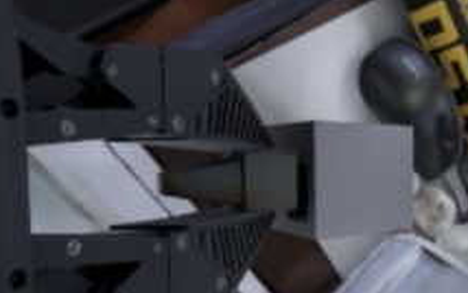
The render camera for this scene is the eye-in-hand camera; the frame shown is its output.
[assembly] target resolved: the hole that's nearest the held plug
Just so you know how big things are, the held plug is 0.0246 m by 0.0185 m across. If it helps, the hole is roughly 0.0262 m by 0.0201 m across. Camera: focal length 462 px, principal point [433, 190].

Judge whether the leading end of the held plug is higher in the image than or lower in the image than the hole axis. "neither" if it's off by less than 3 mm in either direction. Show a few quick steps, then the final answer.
Leading end at [288, 179], hole at [296, 192]
Gap along the axis ≈ 5.3 mm
Pushed straight in, it lands at [299, 178]
Its miss has a component of 13.7 px up in the image
Scale that way ≈ 2.25 px/mm
Offset = 13.7 / 2.25 = 6.1 mm
Answer: Higher

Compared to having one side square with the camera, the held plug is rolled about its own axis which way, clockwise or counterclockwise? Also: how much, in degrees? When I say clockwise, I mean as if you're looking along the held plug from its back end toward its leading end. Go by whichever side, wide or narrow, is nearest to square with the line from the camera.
Clockwise, 5°

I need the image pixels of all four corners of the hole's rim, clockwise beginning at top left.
[286, 162], [307, 163], [307, 224], [286, 219]

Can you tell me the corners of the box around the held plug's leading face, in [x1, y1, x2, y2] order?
[280, 150, 297, 209]

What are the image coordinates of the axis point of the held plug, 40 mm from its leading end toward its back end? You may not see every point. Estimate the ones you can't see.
[185, 182]

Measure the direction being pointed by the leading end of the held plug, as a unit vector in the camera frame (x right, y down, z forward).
[0.78, -0.05, 0.63]

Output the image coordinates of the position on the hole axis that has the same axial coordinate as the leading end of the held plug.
[285, 193]

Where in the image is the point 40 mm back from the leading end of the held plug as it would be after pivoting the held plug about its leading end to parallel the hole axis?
[187, 181]
